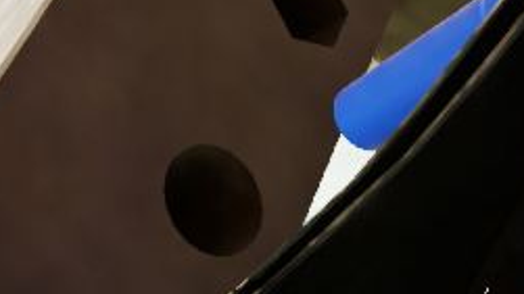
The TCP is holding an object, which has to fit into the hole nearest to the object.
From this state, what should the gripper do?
Swing the object's back end 4.0 deg down in the image, pivoting on its leading end. Move the object 2 mm closer to the camera. Then push it straight in.
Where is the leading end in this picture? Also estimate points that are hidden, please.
(360,120)
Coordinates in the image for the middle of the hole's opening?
(214,199)
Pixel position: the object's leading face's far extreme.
(382,109)
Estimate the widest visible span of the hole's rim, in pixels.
117
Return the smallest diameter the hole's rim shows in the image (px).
92
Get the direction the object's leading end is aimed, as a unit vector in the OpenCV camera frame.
[-0.68, 0.41, 0.61]
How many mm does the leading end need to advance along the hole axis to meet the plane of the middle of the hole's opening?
21 mm
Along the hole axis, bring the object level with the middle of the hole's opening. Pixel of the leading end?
(223,189)
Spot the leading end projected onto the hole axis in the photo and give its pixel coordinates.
(351,130)
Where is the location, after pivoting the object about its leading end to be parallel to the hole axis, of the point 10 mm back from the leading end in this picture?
(435,82)
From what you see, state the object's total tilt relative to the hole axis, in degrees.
4.0
